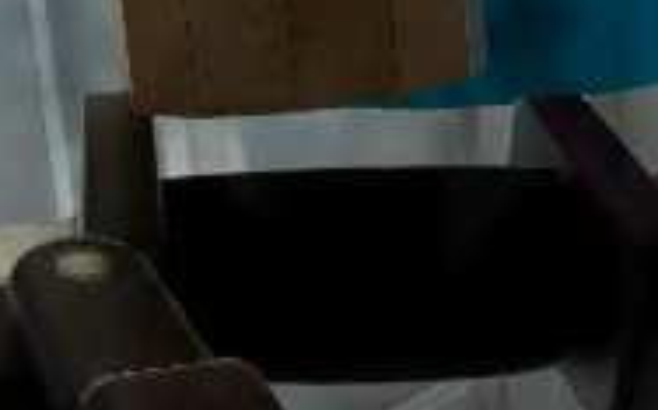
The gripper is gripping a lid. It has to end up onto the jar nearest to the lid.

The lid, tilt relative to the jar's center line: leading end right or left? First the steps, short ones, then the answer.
Leading end at (343, 177)
10 mm back along its center line: (347, 273)
If it were straight, that would be at (353, 269)
The difference has a component of 6.2 px left
At about 9.59 px/mm, that's 6.2 / 9.59 = 0.6 mm
Its back end leans asin(0.6 / 10) = 3° that way, so its leading end points right
Final answer: right
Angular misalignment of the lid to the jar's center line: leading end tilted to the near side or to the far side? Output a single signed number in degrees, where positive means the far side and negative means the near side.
15
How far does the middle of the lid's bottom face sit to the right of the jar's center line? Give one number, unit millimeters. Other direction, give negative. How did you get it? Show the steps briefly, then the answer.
Leading end at (343, 177), jar at (305, 85)
Gap along the axis ≈ 10.1 mm
Pushed straight on, it lands at (333, 82)
Its miss has a component of 28.7 px right
Scale that way ≈ 9.64 px/mm
Offset = 28.7 / 9.64 = 3.0 mm
Final answer: 3.0
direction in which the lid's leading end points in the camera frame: [-0.03, -0.99, 0.11]
